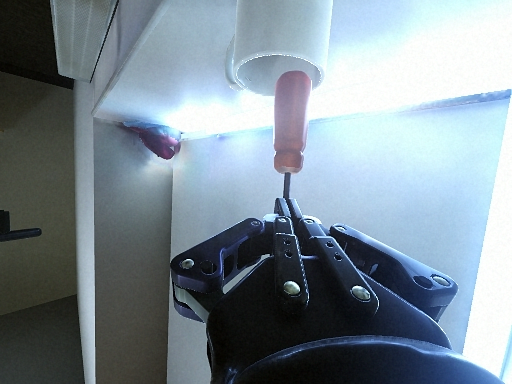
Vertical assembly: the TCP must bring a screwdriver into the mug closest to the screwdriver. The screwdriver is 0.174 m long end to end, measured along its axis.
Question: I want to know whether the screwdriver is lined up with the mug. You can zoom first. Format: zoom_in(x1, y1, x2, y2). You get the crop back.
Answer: zoom_in(220, 0, 470, 250)
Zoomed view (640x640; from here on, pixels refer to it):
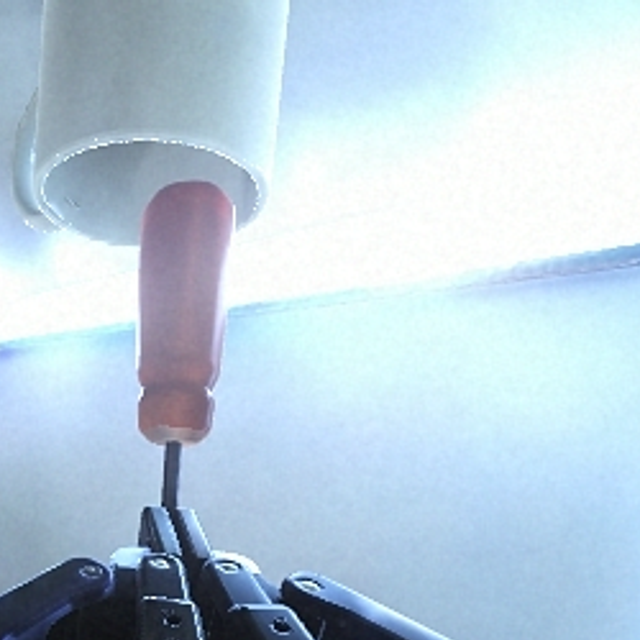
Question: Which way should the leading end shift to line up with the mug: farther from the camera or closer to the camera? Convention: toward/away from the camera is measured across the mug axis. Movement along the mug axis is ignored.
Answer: Farther
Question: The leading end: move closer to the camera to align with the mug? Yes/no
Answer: No
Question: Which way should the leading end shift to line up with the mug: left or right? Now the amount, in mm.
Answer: Left, 15.2 mm
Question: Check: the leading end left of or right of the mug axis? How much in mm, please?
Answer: Right, 15.2 mm
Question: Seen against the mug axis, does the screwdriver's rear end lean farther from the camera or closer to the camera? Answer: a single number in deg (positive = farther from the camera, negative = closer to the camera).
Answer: -11
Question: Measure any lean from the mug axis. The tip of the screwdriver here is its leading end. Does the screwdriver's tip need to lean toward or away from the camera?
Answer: It needs to lean toward the camera.
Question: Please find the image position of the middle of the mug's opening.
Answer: (148, 205)
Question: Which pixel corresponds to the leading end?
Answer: (188, 207)
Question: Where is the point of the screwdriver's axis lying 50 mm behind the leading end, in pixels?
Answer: (180, 340)
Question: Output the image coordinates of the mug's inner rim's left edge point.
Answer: (44, 203)
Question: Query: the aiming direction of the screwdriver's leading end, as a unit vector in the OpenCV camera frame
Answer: [0.07, -0.99, 0.09]
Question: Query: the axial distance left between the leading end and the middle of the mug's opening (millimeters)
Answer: 7.8 mm
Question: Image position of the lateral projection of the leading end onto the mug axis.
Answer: (146, 226)
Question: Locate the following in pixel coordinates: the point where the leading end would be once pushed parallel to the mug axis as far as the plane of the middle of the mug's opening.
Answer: (190, 184)
